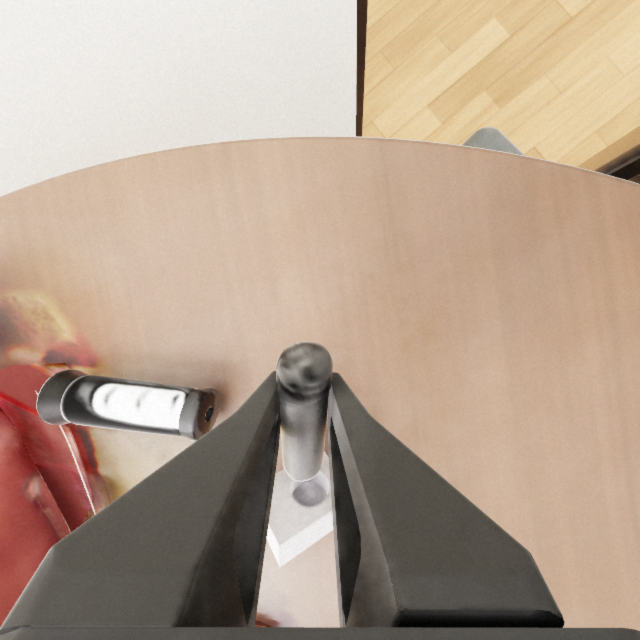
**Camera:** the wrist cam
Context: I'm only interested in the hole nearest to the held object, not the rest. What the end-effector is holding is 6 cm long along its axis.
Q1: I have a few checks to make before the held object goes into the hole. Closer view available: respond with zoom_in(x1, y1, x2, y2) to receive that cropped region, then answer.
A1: zoom_in(130, 330, 370, 570)
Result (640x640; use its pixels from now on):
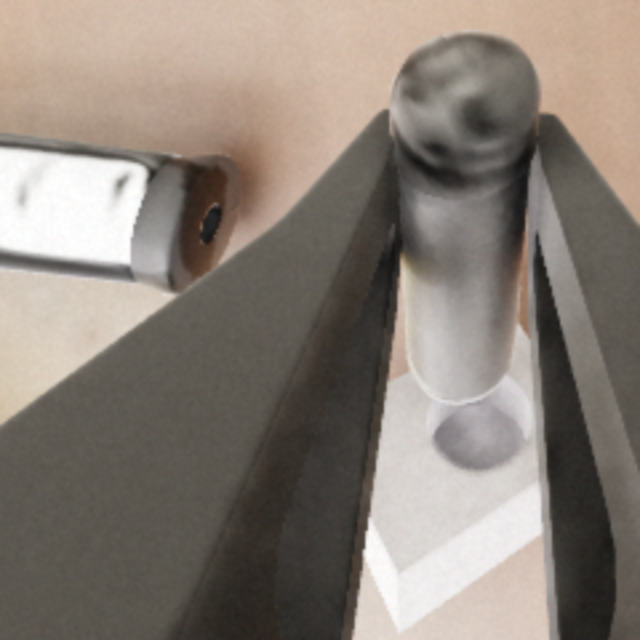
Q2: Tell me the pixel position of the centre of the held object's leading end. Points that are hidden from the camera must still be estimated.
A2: [459, 362]
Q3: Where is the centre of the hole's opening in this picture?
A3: [479, 417]
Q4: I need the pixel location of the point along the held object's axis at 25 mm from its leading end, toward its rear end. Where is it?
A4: [460, 261]
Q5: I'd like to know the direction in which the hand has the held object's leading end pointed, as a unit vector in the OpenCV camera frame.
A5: [-0.03, 0.81, 0.58]
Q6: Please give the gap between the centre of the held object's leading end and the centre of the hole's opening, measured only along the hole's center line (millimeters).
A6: 18.0
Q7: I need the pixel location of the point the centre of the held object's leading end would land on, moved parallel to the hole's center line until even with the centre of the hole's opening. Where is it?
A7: [458, 425]
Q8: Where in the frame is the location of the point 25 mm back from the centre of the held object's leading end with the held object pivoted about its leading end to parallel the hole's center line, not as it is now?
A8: [462, 258]
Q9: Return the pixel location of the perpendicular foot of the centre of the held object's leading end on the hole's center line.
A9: [482, 355]
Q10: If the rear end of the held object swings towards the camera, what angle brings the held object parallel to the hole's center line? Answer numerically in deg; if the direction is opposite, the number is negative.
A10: -1
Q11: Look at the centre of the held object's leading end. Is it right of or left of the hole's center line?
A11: Left
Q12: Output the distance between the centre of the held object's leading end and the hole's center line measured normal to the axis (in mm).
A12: 3.7
